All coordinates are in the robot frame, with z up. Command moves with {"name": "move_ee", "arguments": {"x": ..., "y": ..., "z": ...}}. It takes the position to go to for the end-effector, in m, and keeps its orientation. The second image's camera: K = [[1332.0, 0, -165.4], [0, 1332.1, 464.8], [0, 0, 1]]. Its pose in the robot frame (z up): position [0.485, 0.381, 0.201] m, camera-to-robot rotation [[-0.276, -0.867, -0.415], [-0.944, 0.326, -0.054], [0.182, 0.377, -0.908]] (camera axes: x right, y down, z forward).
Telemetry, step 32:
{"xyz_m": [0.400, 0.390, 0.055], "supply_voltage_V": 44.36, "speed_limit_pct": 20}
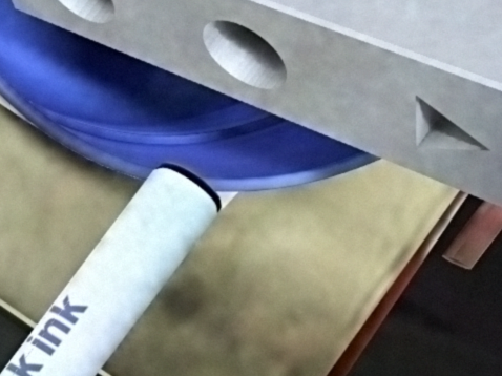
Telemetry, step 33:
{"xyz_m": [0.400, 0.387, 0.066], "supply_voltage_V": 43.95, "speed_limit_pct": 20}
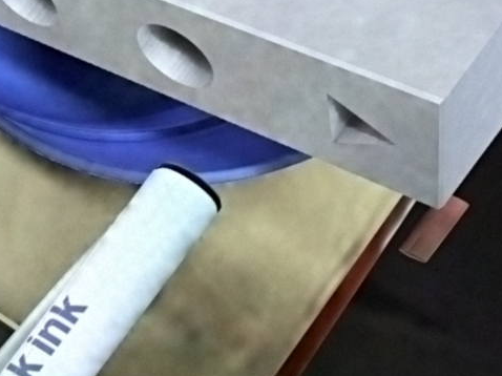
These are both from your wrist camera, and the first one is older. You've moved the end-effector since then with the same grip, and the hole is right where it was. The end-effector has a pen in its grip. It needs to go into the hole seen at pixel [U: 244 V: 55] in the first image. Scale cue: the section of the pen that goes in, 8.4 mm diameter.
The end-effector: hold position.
{"name": "move_ee", "arguments": {"x": 0.400, "y": 0.387, "z": 0.066}}
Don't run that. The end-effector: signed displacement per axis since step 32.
[0.000, -0.003, 0.011]
